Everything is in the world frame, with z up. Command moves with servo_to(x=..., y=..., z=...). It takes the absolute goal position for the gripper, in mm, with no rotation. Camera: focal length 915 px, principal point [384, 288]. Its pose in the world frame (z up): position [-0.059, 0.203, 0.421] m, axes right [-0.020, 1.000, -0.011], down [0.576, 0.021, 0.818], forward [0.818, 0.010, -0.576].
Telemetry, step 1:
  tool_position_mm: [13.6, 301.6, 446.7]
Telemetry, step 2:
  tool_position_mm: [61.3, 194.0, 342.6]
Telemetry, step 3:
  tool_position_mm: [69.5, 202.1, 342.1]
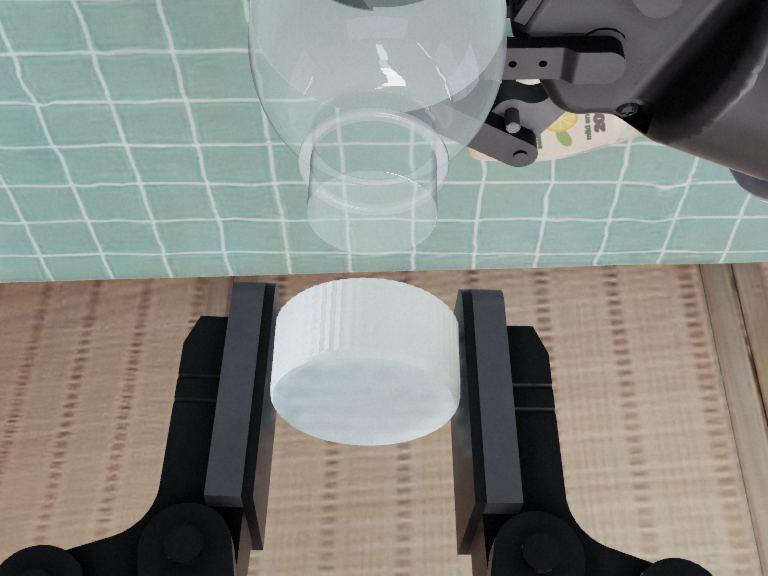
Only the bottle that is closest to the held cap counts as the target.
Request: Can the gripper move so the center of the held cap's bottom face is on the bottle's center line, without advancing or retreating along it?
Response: servo_to(x=81.6, y=202.4, z=342.1)

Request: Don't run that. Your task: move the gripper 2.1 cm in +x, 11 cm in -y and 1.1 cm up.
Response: servo_to(x=90.5, y=92.1, z=353.1)

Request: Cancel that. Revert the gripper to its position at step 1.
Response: servo_to(x=13.6, y=301.6, z=446.7)
